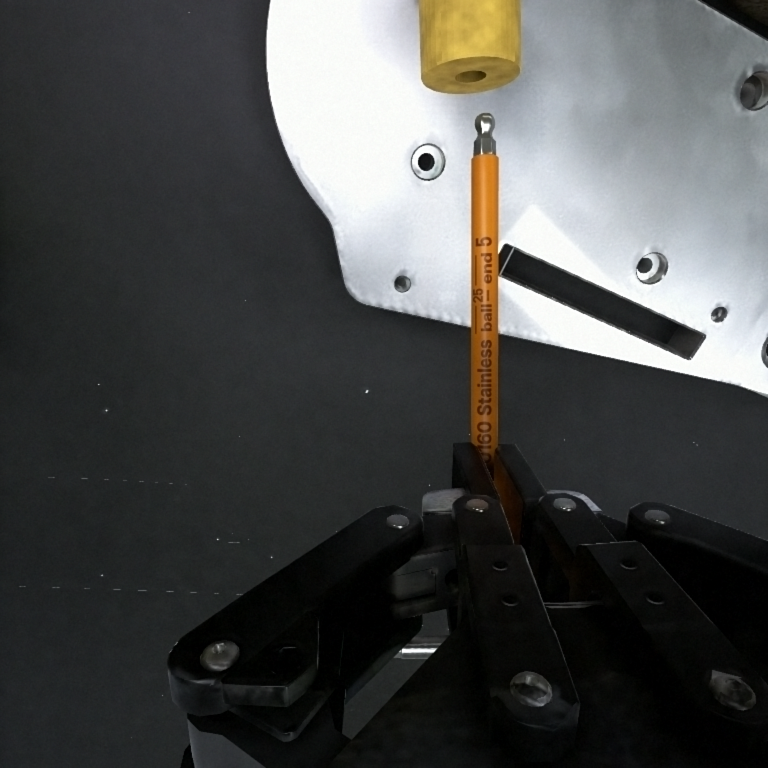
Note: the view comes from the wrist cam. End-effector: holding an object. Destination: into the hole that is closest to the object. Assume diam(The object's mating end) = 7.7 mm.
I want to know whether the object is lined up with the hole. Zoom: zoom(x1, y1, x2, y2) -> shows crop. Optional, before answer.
zoom(380, 30, 570, 220)
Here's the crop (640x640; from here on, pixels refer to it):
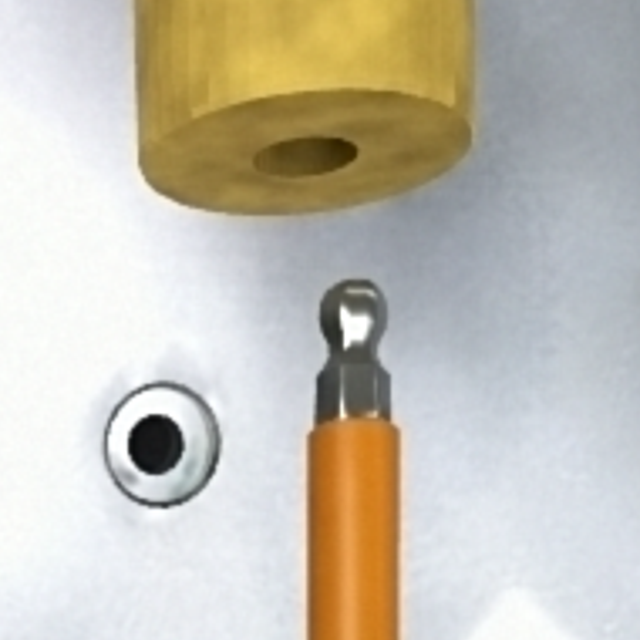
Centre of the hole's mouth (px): [305, 157]
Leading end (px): [353, 286]
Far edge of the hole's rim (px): [306, 176]
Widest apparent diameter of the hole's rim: 107 px
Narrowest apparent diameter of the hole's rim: 39 px
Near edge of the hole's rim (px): [304, 137]
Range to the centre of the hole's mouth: 18.7 cm
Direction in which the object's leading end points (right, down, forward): [-0.01, -1.00, -0.08]
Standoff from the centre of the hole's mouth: 10.6 mm
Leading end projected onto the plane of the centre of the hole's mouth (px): [351, 152]

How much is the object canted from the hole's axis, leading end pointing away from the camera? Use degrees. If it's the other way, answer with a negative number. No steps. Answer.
+3

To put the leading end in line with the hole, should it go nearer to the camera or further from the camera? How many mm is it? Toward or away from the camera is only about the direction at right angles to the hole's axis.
Further, 0.1 mm

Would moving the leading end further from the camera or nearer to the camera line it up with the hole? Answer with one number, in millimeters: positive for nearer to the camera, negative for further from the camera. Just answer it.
-0.1
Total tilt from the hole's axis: 4°
